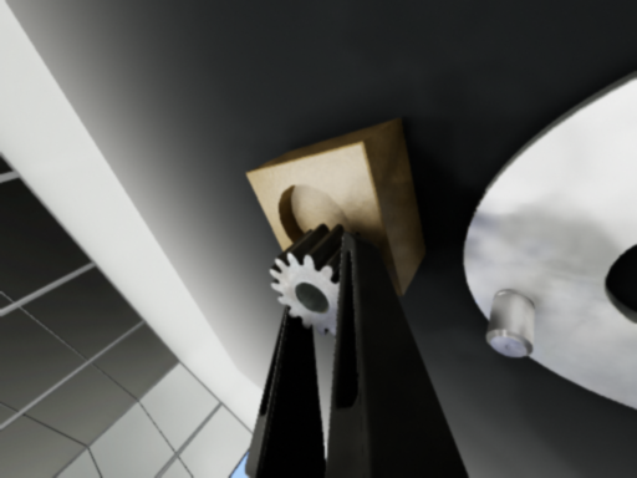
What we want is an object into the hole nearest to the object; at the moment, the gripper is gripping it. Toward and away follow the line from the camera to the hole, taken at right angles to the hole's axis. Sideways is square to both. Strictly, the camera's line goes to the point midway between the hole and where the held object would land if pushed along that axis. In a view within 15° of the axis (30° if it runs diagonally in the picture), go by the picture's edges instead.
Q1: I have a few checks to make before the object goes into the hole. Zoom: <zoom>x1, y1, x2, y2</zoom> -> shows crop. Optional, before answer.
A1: <zoom>220, 110, 500, 390</zoom>
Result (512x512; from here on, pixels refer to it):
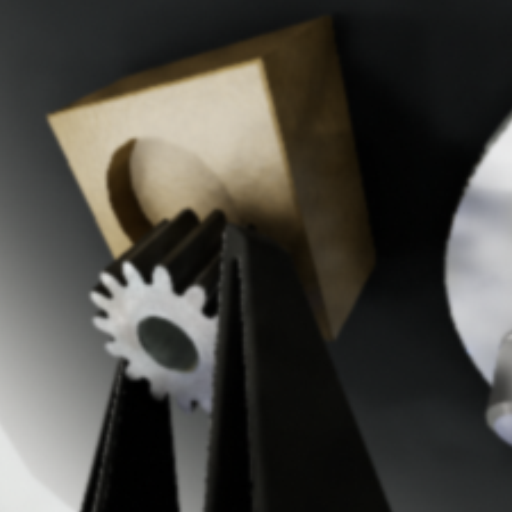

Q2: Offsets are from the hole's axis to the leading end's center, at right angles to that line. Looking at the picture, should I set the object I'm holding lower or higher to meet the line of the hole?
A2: higher

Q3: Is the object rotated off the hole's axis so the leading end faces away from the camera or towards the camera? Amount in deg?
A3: away, 7 degrees

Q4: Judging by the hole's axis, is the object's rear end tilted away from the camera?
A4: no
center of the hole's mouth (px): (170, 216)
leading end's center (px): (218, 281)
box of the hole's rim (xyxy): [107, 137, 244, 283]
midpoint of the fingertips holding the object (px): (192, 287)
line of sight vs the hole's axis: 51 degrees
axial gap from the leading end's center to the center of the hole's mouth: 4.4 mm
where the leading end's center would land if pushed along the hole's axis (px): (227, 271)
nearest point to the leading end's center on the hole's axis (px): (160, 224)
